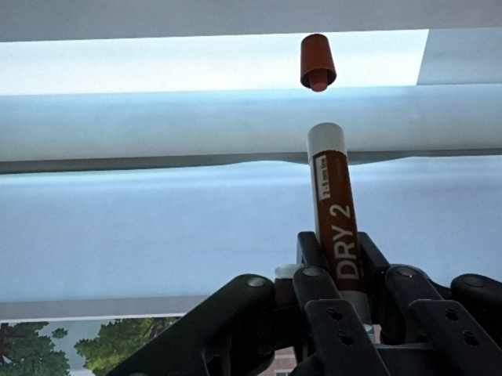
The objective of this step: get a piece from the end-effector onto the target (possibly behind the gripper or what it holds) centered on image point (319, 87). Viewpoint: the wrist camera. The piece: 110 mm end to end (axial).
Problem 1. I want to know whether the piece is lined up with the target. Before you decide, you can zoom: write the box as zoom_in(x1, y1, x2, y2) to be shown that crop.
zoom_in(260, 50, 420, 210)
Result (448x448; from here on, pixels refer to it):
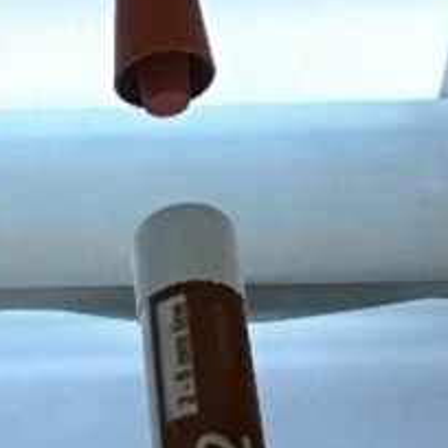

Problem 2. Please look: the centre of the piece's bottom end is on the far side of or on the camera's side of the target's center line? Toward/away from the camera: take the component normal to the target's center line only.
Camera's side

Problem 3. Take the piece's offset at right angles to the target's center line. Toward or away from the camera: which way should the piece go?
Away from the camera

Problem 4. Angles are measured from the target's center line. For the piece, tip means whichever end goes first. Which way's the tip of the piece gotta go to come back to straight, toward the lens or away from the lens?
Toward
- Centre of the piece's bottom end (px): (182, 236)
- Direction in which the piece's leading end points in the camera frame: [0.01, -0.83, 0.55]
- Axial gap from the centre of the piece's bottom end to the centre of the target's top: 28.8 mm
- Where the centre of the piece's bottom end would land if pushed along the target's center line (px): (166, 94)
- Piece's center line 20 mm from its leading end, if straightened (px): (195, 343)
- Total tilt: 14°
